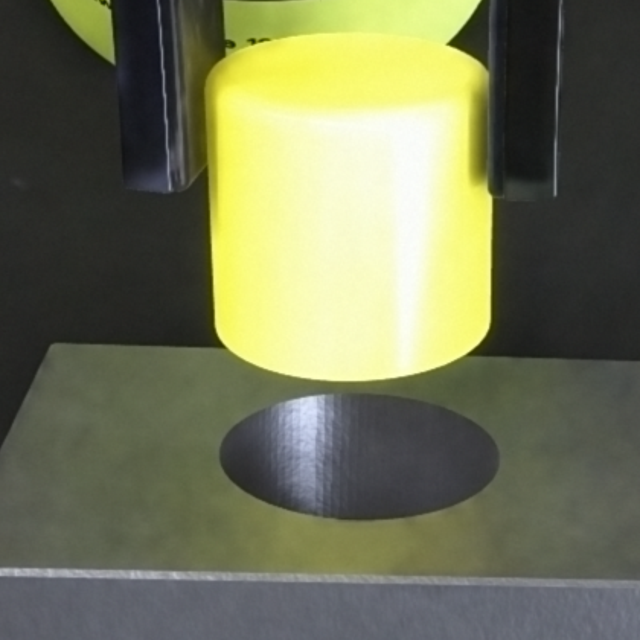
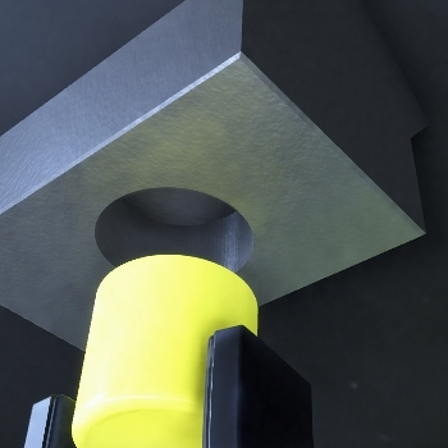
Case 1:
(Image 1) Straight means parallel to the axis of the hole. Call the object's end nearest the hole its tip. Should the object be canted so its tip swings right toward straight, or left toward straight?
Left

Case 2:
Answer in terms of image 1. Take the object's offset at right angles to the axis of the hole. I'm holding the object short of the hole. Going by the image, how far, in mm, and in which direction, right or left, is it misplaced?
1.3 mm, left

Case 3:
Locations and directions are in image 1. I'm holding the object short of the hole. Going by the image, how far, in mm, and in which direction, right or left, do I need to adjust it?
1.3 mm, right

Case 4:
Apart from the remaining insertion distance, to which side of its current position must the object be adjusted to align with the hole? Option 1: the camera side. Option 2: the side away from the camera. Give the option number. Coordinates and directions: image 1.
1

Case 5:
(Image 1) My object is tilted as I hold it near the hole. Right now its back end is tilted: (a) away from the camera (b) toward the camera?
b

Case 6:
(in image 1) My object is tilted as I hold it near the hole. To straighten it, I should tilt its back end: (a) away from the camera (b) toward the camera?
a

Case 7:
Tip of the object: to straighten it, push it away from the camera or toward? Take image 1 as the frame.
Toward
